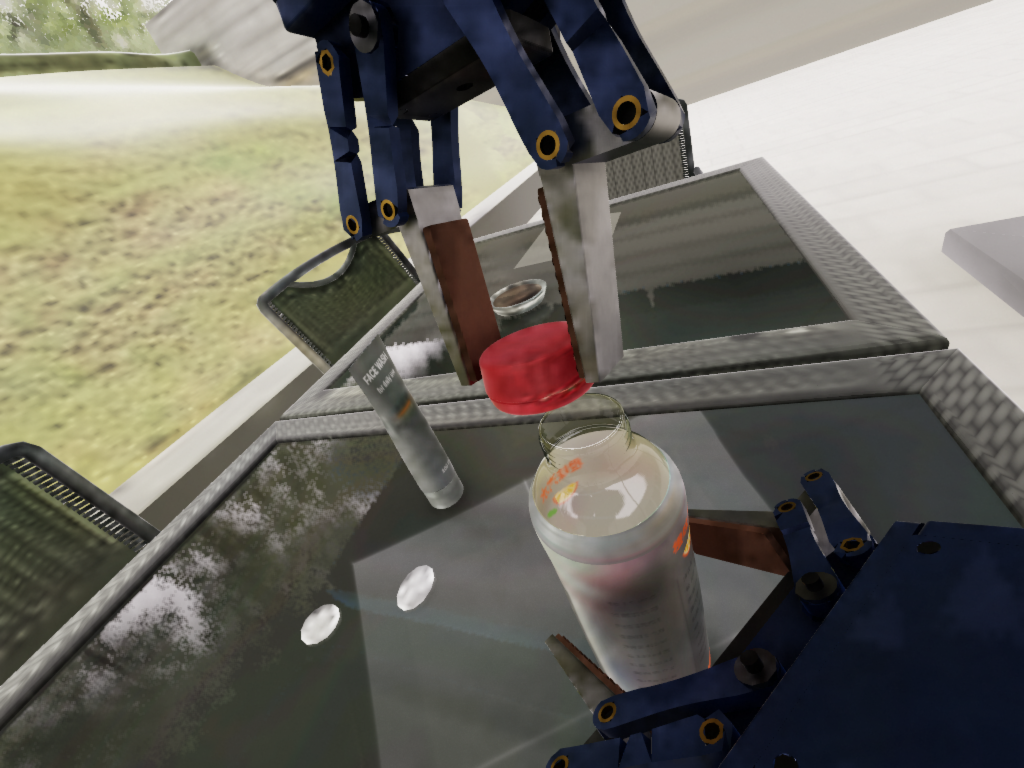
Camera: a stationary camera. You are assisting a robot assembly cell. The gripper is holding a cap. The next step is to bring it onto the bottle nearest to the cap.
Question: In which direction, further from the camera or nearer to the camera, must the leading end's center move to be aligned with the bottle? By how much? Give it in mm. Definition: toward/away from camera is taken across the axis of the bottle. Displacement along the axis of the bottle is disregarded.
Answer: 9.9 mm nearer

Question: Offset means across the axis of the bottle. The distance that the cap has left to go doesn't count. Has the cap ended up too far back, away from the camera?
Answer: Yes

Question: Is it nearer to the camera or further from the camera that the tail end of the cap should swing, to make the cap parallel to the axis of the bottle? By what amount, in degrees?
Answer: 8.1° nearer

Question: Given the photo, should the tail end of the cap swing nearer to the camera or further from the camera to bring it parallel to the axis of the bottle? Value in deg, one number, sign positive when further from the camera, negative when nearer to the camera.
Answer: -8.1

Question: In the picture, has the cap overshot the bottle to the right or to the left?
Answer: It has overshot to the left.
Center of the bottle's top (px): [579, 419]
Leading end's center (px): [544, 388]
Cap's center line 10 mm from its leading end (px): [536, 362]
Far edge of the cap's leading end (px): [539, 368]
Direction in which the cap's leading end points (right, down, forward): [0.30, 0.87, 0.39]
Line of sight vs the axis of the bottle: 51.4°
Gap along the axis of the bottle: 10.2 mm
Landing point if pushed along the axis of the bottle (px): [552, 410]
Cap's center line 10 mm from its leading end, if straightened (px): [536, 364]
